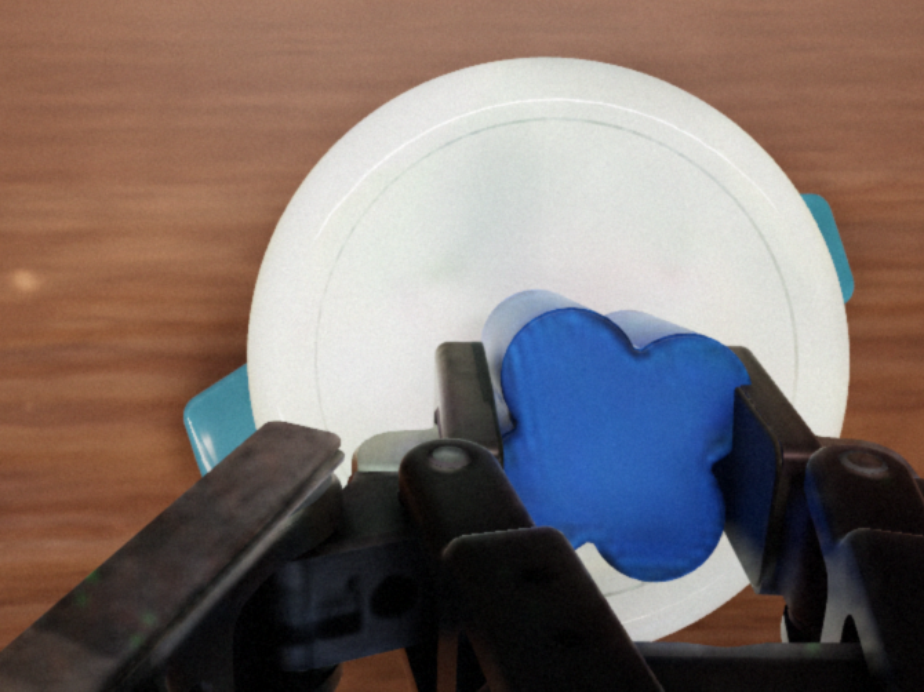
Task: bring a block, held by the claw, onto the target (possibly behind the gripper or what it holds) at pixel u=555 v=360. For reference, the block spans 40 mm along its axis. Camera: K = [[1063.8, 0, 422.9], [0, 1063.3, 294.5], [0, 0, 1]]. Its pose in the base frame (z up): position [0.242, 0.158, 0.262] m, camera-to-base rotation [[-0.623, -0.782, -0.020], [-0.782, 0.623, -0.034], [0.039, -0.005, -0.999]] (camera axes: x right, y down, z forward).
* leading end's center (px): [570, 399]
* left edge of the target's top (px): [265, 361]
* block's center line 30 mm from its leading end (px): [601, 432]
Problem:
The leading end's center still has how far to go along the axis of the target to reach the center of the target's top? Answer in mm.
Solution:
Can't tell exactly from nearly end-on: probably 0 to 21 mm. A look from the side would help.
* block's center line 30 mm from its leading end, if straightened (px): [605, 418]
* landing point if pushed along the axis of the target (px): [560, 394]
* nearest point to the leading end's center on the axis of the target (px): [565, 363]
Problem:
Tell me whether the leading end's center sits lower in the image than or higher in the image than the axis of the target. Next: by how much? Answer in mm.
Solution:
lower, 6.5 mm
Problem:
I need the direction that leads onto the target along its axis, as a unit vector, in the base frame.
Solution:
[0.00, 0.00, -1.00]
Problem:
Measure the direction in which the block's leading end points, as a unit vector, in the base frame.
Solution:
[0.05, -0.06, -1.00]
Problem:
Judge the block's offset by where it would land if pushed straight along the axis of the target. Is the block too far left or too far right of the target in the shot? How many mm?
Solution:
Right, 0.9 mm
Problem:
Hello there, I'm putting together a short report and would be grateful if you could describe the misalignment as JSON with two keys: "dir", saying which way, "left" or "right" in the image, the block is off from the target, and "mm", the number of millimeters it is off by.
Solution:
{"dir": "right", "mm": 0.9}
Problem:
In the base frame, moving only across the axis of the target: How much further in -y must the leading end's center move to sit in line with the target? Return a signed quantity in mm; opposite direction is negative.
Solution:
+3.3
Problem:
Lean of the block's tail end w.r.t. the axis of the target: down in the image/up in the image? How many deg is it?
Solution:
down, 4 deg
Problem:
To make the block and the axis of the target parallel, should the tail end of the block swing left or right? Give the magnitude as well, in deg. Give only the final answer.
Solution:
right, 1 deg
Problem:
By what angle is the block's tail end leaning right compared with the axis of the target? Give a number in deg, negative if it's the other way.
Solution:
-1
